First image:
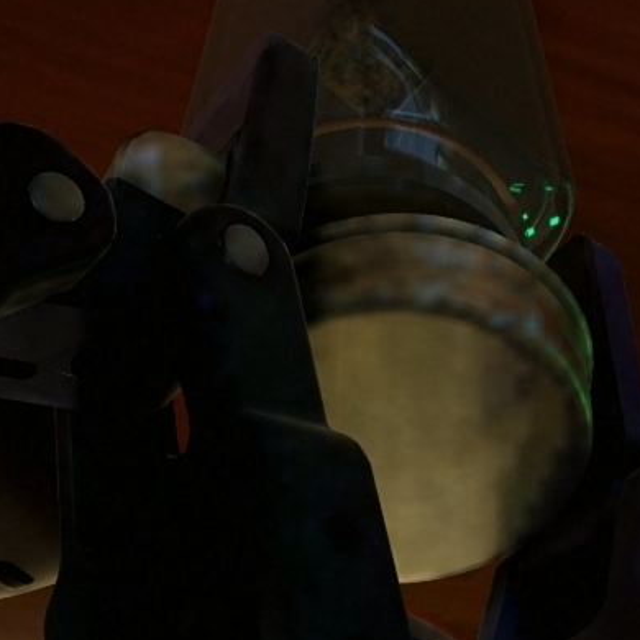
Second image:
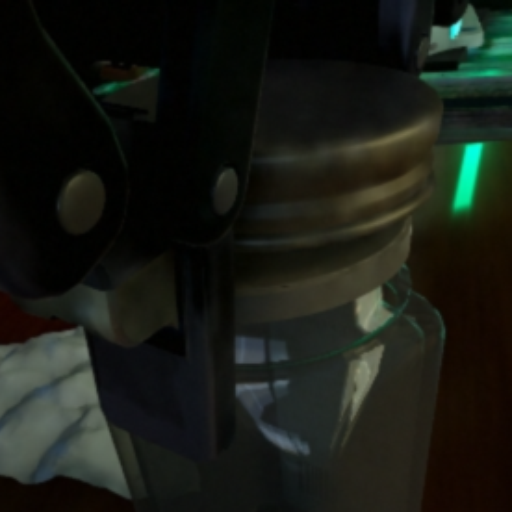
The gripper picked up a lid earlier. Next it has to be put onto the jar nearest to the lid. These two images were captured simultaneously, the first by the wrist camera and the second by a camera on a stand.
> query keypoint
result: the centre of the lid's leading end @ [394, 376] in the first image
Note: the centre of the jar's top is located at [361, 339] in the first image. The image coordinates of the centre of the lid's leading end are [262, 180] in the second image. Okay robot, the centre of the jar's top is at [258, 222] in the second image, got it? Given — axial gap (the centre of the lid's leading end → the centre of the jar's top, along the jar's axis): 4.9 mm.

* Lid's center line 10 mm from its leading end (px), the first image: [395, 443]
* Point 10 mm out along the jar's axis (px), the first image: [363, 396]
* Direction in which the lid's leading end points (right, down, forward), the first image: [0.02, -0.63, 0.78]
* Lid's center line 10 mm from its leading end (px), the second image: [262, 110]
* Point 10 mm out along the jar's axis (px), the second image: [251, 155]
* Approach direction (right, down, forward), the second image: [0.15, 0.80, 0.58]
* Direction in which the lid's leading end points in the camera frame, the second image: [0.06, 0.78, 0.62]
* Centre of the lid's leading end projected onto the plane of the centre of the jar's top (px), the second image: [265, 211]
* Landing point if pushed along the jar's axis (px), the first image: [392, 348]
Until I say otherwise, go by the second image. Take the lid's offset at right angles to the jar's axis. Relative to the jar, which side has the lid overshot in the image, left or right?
Right
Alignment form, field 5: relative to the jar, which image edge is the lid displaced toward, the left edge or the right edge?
Right edge
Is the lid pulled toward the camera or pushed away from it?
pushed
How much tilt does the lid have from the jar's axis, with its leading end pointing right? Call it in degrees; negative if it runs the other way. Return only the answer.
-5
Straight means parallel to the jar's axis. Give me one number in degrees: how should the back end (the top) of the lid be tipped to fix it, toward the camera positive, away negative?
-2°
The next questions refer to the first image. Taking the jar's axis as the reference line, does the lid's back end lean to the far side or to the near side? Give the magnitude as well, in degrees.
Far side, 5°
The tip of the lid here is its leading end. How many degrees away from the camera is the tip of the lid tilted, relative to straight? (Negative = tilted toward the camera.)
-5°
